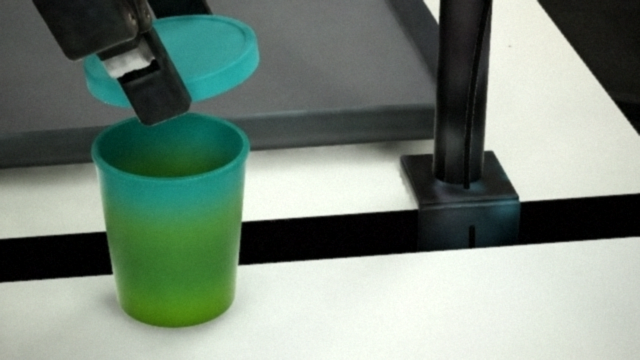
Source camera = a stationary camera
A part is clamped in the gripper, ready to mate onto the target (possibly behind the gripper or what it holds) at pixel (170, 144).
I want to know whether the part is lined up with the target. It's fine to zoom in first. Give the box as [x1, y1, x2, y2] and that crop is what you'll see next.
[40, 0, 310, 270]
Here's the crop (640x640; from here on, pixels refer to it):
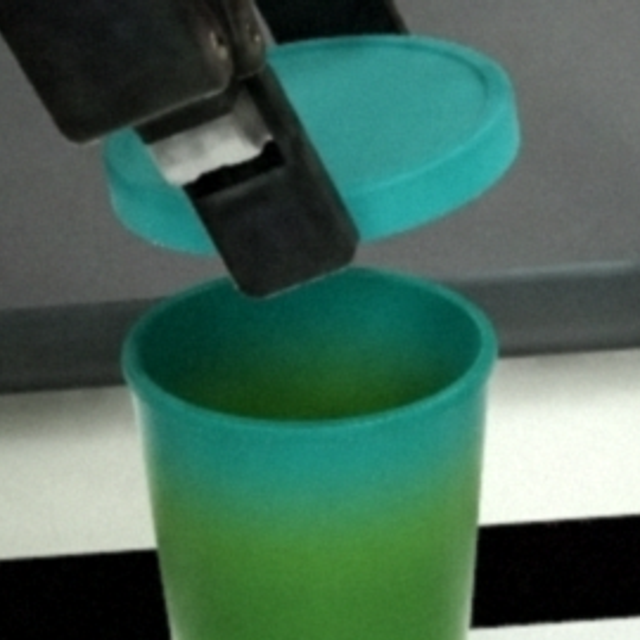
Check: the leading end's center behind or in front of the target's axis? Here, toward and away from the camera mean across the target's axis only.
behind
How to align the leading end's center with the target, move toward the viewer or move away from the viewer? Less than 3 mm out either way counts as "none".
toward
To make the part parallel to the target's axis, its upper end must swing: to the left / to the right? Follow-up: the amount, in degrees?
8° right
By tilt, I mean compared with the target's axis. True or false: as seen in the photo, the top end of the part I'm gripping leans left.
True
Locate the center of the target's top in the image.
(309, 341)
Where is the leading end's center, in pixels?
(316, 166)
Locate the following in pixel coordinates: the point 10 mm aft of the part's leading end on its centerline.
(306, 114)
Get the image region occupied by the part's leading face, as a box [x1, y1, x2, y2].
[112, 83, 520, 257]
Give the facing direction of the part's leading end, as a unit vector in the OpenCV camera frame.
[0.12, 0.88, 0.46]
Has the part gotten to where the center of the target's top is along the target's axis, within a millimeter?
no
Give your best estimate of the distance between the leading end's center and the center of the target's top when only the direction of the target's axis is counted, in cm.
3.22
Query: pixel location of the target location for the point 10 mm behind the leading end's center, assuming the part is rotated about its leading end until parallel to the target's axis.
(314, 113)
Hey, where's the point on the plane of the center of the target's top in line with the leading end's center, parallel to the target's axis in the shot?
(322, 331)
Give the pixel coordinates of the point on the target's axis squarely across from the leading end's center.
(303, 176)
